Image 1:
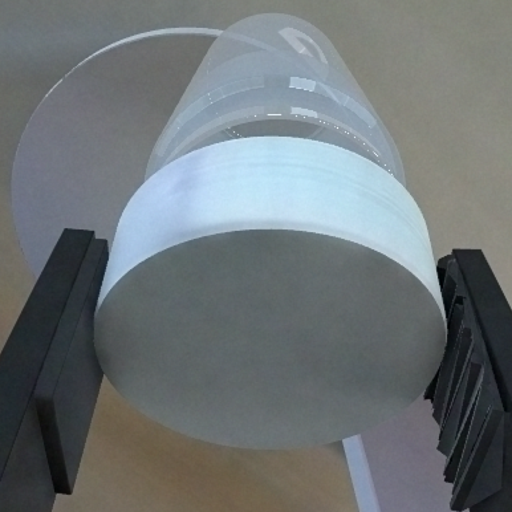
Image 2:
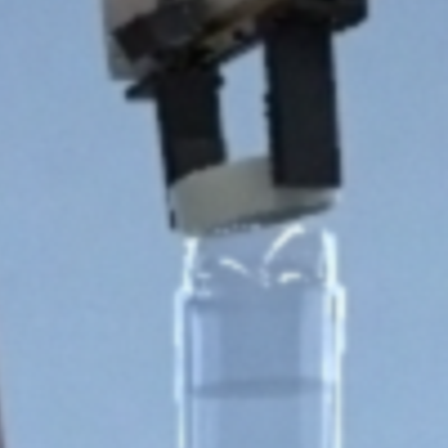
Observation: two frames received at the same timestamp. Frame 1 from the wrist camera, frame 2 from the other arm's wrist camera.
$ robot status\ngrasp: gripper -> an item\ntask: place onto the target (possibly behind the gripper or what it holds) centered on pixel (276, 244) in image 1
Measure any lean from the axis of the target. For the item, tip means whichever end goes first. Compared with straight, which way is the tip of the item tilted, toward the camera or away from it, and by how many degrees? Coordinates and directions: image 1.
Toward the camera, 15°

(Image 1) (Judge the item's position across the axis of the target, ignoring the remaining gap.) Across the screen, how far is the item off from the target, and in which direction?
1.1 mm to the left

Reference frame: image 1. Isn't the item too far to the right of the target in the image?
No

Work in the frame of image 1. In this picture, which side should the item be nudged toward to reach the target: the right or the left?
It should be nudged toward the right.

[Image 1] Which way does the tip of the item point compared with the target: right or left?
Right
